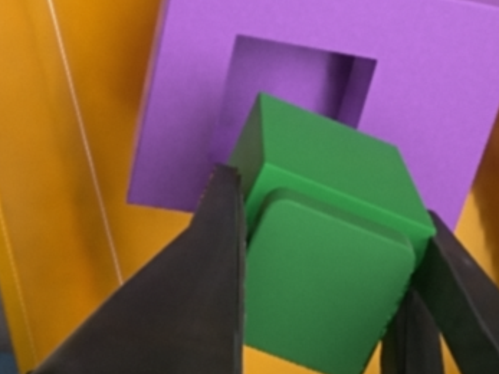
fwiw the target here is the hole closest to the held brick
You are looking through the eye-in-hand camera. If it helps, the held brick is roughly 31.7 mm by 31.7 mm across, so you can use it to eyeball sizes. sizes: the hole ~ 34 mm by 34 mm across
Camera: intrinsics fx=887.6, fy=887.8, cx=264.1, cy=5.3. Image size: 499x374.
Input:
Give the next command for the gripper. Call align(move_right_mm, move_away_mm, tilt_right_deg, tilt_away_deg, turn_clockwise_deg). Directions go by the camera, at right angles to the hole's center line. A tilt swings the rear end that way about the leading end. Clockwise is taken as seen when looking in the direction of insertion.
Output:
align(1.6, -2.8, 1, 9, -11)
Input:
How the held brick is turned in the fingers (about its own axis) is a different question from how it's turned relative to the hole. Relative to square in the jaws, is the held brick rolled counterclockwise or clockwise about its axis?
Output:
clockwise
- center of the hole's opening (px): (290, 110)
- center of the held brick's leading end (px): (298, 184)
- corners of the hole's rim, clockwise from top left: (236, 33), (378, 59), (341, 182), (206, 160)
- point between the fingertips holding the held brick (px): (313, 210)
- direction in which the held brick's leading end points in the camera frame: [-0.03, -0.22, 0.98]
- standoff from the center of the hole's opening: 26.8 mm
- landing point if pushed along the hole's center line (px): (286, 122)
